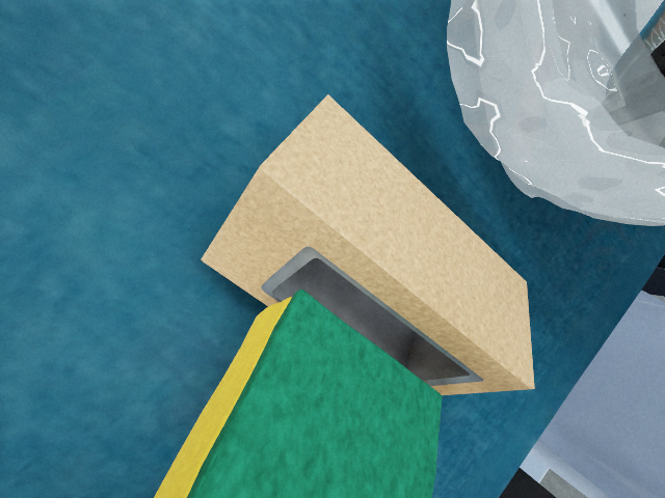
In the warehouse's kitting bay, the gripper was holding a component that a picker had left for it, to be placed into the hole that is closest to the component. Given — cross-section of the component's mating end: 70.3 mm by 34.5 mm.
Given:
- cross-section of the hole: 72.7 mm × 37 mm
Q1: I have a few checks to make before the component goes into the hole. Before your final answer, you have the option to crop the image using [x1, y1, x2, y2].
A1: [200, 108, 590, 498]
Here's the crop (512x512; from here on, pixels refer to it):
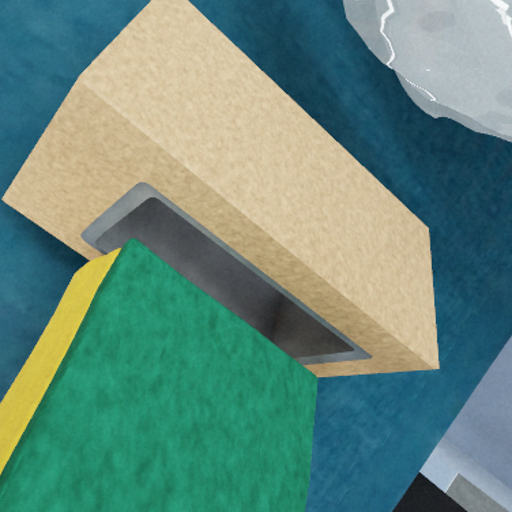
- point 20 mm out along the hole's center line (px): [197, 361]
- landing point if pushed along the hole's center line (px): [202, 298]
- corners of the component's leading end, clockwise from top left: [77, 265], [136, 232], [319, 372], [237, 377]
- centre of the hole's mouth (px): [218, 294]
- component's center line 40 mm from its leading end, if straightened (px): [141, 474]
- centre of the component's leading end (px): [195, 318]

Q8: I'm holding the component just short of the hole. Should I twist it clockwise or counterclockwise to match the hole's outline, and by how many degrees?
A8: Counterclockwise, 3 degrees.

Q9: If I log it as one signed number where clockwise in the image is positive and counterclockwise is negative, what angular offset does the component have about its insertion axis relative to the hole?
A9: 3°

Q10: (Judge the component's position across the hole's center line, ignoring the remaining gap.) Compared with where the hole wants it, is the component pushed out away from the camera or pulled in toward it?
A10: Pushed out
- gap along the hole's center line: 6 mm
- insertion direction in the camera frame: [0.34, -0.69, 0.64]

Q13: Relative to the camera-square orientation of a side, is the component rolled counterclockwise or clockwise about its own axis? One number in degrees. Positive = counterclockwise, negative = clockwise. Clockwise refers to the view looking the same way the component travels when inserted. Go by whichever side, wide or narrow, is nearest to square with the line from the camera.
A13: -33
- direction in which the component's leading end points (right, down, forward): [0.33, -0.69, 0.64]
